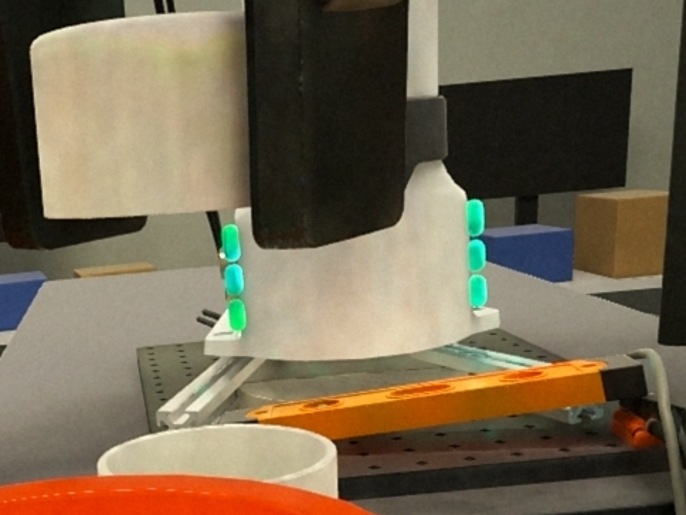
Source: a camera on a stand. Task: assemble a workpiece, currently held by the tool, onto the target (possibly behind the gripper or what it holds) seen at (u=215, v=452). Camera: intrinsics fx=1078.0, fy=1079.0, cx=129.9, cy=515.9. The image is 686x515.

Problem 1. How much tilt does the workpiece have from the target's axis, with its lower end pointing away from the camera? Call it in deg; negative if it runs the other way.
-1
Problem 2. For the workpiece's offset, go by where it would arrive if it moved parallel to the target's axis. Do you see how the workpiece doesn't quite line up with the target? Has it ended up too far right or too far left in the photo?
It's ended up too far left.
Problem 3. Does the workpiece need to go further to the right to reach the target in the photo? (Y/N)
Y
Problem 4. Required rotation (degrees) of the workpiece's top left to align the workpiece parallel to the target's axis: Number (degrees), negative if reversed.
1
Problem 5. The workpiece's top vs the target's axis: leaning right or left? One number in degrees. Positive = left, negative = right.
-1
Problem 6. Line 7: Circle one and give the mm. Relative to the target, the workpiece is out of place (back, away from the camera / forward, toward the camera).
Back, away from the camera, 5.9 mm
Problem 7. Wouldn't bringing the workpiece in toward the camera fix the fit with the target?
Yes
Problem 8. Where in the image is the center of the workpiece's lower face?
(179, 208)
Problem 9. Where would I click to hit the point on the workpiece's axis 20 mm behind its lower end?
(169, 28)
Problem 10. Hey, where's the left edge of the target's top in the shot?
(96, 460)
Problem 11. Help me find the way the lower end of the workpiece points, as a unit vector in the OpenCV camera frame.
[0.07, 0.95, 0.31]
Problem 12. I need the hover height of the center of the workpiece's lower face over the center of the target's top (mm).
29.2 mm
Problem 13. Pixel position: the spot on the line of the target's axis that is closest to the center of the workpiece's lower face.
(201, 209)
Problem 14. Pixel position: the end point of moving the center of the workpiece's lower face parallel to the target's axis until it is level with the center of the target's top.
(195, 441)
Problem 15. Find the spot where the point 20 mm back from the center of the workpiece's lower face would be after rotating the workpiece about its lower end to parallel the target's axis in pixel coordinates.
(167, 28)
